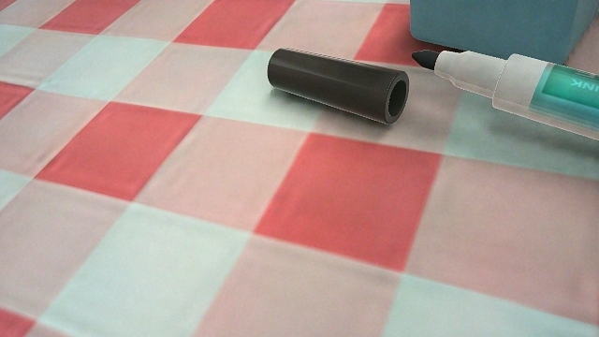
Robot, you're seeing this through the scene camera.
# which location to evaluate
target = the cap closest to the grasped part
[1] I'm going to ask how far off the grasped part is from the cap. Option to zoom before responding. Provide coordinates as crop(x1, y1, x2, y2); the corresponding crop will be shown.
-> crop(320, 0, 500, 180)
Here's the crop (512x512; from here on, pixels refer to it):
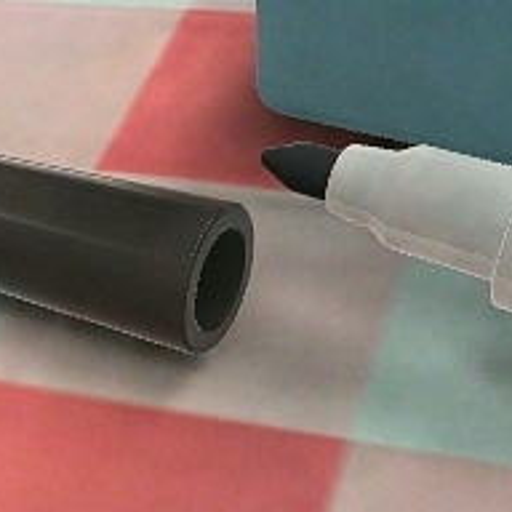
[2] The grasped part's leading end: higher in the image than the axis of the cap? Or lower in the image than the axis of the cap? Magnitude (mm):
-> 13 mm higher
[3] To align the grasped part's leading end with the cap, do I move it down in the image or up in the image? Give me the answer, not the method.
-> down
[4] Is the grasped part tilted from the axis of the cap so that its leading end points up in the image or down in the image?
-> up
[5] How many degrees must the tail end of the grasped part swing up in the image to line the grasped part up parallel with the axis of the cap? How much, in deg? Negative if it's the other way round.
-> 3
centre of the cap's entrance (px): [220, 280]
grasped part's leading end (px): [262, 155]
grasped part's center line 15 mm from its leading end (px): [404, 196]
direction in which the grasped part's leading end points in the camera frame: [-0.83, -0.36, 0.43]
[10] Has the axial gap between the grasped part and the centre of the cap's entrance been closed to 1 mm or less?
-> yes
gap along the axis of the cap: 1 mm
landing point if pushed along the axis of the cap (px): [257, 154]
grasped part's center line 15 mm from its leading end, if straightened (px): [404, 186]
